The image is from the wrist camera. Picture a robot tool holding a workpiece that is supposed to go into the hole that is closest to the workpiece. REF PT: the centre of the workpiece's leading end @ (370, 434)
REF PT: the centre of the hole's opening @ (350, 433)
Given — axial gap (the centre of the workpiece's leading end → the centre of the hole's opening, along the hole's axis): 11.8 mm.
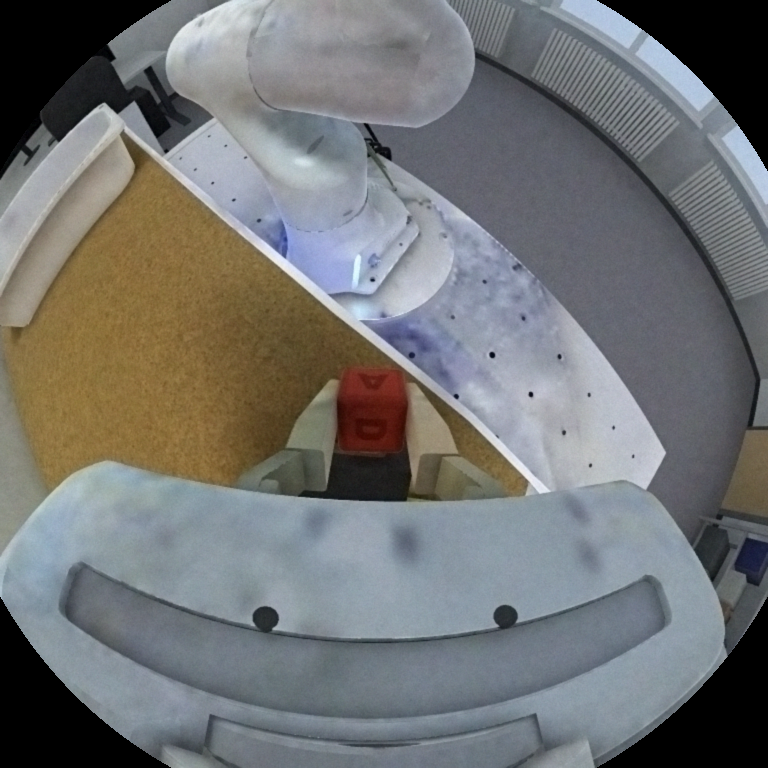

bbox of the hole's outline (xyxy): [313, 416, 381, 454]
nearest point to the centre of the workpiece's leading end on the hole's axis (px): (351, 417)
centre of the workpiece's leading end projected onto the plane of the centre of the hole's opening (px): (369, 451)

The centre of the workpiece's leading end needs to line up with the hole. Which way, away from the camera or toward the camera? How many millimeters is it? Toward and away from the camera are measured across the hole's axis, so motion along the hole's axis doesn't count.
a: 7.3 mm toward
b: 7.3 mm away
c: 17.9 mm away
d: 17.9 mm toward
c

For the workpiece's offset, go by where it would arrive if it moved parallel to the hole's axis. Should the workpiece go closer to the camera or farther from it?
Farther

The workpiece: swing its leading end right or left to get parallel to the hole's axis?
left

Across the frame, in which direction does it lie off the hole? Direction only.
right

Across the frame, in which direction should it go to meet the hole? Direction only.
left

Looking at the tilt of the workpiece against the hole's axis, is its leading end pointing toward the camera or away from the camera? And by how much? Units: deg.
away, 10°

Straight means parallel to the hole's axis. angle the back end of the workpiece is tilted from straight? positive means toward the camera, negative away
+10°
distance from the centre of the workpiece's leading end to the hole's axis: 21.8 mm
